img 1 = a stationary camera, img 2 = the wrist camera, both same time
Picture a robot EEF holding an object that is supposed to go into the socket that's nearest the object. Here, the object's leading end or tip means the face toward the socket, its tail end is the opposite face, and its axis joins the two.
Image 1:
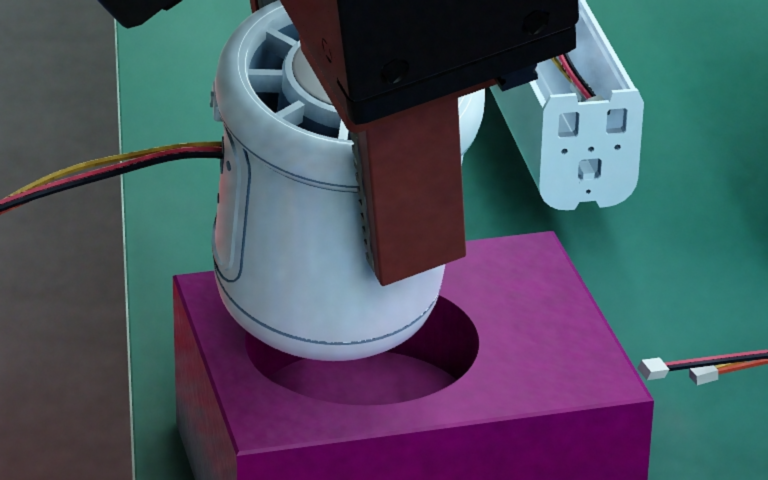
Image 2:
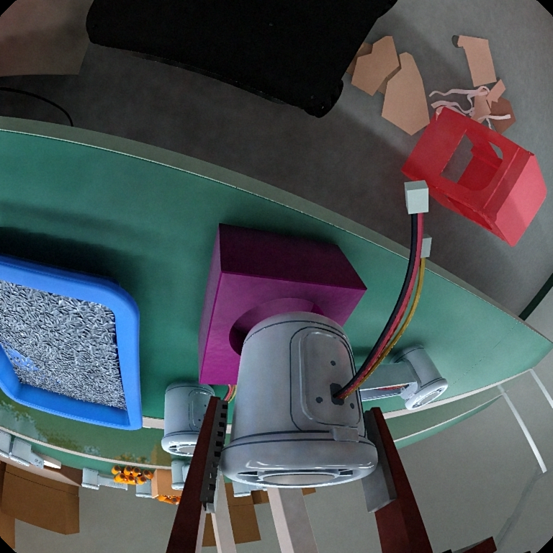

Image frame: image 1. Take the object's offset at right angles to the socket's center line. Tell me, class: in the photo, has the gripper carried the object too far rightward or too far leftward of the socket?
It has carried it too far leftward.
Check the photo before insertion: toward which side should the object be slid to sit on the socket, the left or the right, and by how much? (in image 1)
The right, 8.3 mm
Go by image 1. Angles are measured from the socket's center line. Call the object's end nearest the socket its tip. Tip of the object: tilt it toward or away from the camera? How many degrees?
Toward, 12°
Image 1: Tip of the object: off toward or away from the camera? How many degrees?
Away, 12°
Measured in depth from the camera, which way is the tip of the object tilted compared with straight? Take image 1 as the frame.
Away from the camera
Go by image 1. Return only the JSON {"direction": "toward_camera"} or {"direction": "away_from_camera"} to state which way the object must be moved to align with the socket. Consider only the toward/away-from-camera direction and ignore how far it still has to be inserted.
{"direction": "toward_camera"}
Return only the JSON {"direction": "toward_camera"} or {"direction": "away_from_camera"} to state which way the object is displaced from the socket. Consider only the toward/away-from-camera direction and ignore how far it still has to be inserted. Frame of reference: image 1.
{"direction": "away_from_camera"}
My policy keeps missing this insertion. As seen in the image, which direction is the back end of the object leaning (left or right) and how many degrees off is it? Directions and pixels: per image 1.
Right, 5 degrees
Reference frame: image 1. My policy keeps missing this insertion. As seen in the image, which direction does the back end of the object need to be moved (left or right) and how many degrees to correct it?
Left, 5 degrees
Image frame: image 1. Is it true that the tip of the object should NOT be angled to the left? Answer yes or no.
yes
